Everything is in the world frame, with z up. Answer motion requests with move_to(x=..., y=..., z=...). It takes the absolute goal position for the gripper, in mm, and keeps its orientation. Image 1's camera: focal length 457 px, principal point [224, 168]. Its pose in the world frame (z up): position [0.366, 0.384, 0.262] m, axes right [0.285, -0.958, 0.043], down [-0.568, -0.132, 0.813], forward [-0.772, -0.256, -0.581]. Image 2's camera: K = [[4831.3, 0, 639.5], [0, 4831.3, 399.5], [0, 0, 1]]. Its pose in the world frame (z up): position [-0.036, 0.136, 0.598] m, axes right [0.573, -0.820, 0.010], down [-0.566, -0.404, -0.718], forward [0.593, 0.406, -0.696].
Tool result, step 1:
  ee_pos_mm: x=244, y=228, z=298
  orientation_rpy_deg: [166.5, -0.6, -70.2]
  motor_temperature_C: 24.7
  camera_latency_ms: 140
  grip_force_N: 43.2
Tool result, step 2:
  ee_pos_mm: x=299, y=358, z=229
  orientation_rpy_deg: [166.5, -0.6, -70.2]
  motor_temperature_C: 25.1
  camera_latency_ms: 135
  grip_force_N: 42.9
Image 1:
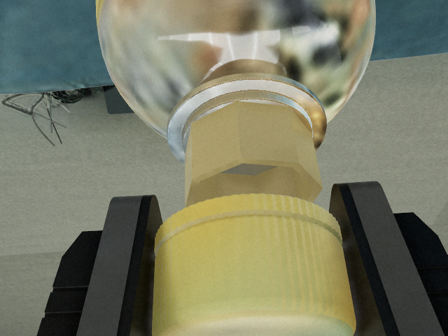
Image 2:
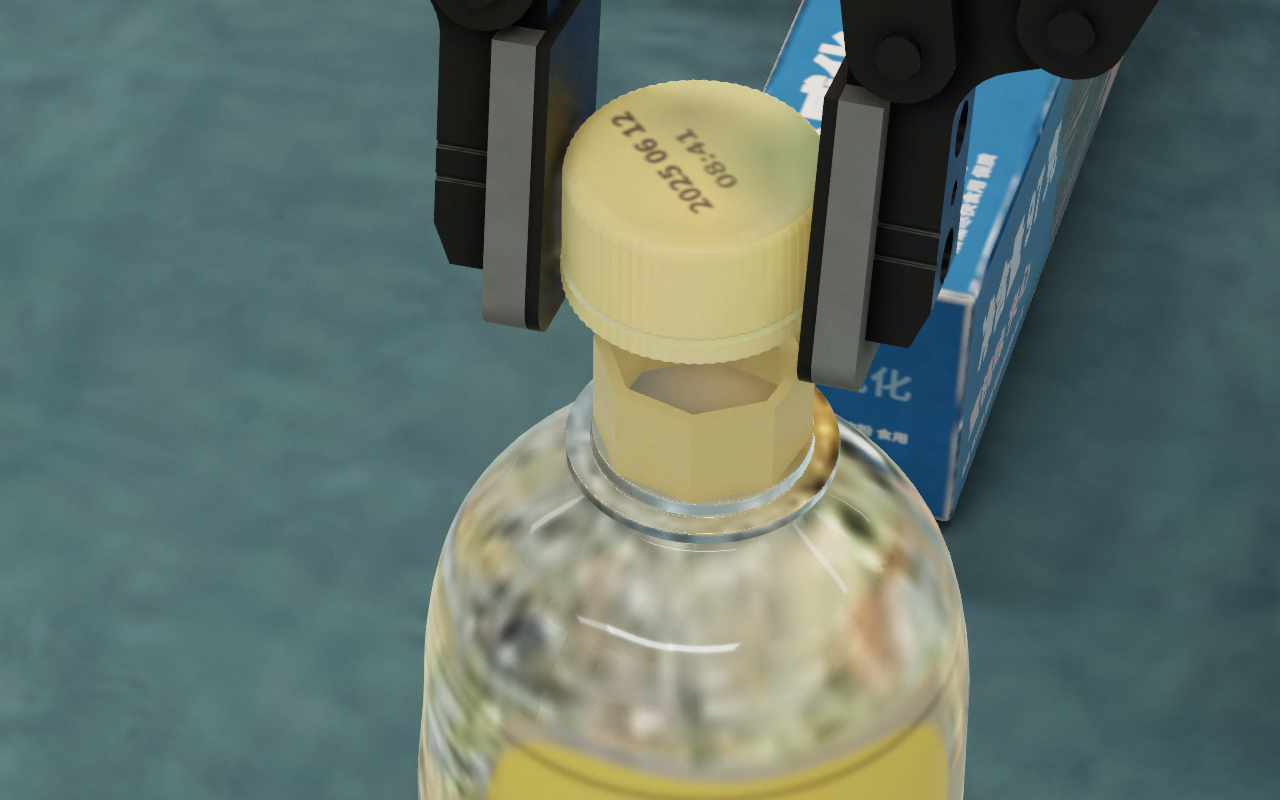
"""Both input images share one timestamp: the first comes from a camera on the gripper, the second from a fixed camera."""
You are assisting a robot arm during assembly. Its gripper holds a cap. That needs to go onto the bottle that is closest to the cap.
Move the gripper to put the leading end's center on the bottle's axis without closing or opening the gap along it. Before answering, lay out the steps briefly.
Now at x=299, y=358, z=229
Move by x=-1, y=-2, z=0
x: 299 - 1 = 298
y: 358 - 2 = 356
z: 229 + 0 = 229
=> move_to(x=298, y=356, z=229)

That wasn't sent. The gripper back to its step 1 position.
move_to(x=244, y=228, z=298)
